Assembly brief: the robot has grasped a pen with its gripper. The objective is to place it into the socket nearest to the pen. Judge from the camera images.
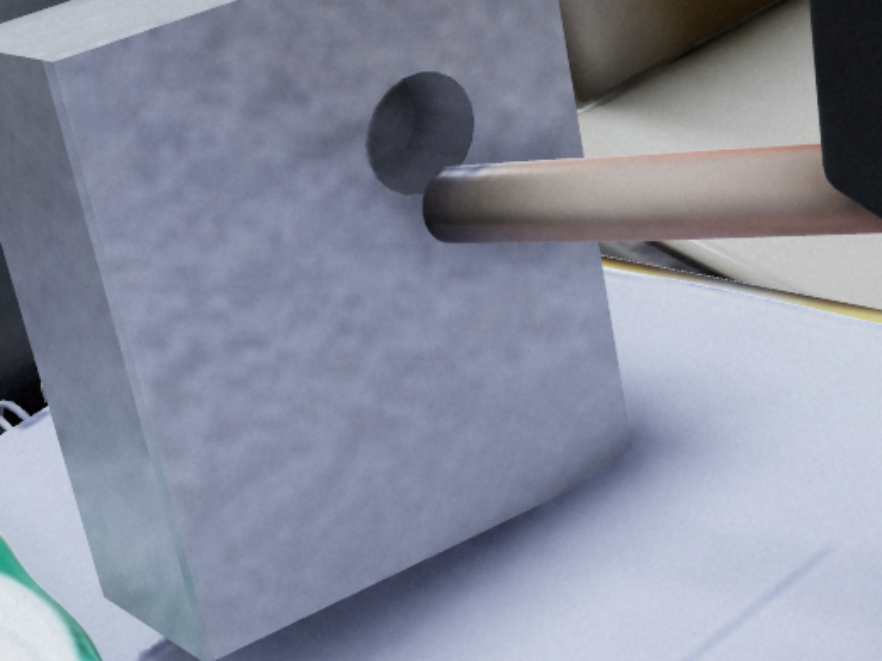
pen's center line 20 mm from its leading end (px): (584, 199)

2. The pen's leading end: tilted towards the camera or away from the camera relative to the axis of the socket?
towards

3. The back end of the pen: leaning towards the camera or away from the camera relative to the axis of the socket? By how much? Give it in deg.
10 deg away
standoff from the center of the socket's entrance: 0.0031 m

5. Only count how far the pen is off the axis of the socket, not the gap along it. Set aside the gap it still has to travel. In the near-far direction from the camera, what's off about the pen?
It's too far from the camera.

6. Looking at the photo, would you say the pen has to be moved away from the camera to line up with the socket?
No

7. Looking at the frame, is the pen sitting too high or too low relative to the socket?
Too low

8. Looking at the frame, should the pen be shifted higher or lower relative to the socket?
Higher
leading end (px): (449, 204)
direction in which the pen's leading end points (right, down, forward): [-0.67, -0.09, 0.74]

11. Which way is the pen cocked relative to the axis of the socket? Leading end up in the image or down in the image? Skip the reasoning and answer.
down
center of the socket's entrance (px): (421, 133)
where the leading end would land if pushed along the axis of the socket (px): (434, 201)
